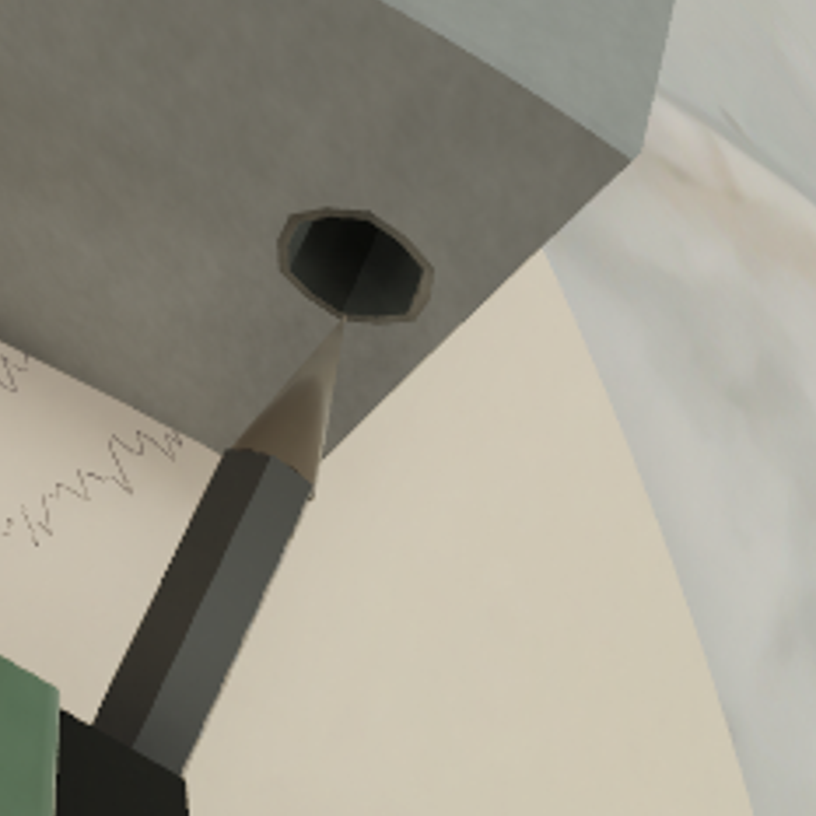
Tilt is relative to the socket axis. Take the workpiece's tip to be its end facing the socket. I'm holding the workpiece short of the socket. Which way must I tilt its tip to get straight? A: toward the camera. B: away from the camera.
B
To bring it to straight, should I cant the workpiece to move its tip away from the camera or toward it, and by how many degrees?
Tip away from the camera, 4°
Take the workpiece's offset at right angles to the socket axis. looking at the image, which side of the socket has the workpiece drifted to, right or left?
right
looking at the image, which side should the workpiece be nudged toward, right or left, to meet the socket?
left
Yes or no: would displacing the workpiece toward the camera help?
Yes
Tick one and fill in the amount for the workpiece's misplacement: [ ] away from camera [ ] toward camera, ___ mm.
Away from camera, 1.6 mm
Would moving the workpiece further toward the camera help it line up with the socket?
Yes
